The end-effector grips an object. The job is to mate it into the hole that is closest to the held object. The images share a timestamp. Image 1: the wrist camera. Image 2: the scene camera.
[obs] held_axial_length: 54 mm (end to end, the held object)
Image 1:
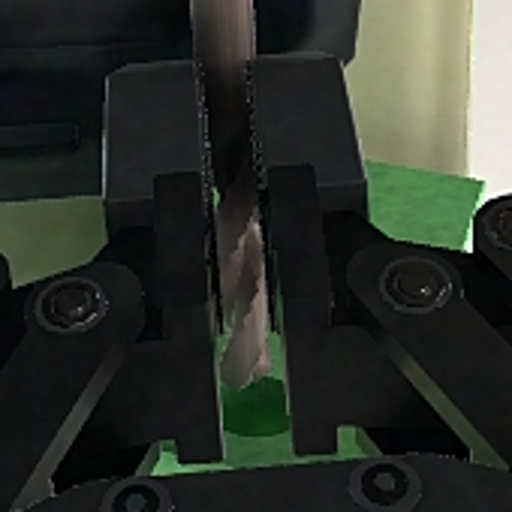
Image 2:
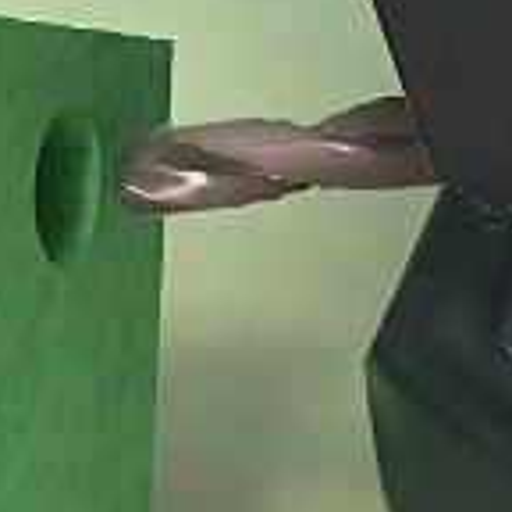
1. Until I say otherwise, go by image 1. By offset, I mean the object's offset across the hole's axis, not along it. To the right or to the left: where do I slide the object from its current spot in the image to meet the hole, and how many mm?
To the right, 0.7 mm
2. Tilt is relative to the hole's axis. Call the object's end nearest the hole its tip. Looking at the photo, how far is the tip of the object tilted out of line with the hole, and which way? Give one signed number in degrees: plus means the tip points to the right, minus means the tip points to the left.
5°
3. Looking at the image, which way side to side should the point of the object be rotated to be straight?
Left
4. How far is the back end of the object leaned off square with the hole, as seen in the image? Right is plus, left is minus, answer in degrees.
-5°
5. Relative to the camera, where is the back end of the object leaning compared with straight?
Toward the camera
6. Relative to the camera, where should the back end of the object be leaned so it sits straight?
Away from the camera
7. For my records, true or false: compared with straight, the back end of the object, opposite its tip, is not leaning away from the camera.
True
